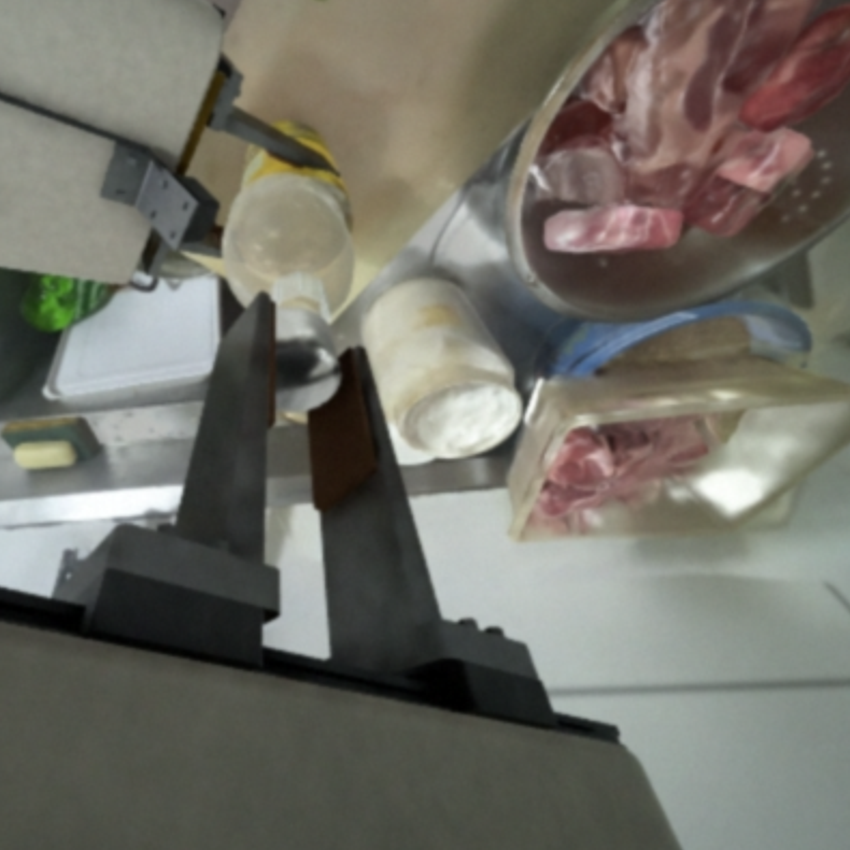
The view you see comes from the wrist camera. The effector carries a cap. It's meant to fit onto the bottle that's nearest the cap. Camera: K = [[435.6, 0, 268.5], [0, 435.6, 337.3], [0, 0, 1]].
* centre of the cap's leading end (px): (289, 343)

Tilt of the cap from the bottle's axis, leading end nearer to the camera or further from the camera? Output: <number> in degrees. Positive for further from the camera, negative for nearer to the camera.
+0.2
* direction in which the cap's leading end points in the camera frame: [-0.01, -0.62, 0.79]
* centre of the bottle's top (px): (299, 319)

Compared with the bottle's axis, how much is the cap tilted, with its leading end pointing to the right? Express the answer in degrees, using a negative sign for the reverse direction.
-1.0
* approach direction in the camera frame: [0.01, -0.62, 0.78]
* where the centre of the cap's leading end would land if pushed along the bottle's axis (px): (288, 308)
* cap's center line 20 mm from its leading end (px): (293, 384)
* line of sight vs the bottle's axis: 36.2°
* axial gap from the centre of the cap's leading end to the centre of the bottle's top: 20.6 mm

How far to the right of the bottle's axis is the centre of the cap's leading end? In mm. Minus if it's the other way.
-4.2

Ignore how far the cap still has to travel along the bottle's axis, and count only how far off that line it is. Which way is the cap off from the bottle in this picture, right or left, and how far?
Left, 4.2 mm
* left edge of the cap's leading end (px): (246, 346)

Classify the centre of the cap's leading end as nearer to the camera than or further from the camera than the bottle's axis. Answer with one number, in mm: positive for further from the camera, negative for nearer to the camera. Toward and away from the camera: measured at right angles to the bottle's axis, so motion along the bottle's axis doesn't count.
-5.2

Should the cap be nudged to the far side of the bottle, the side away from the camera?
Yes
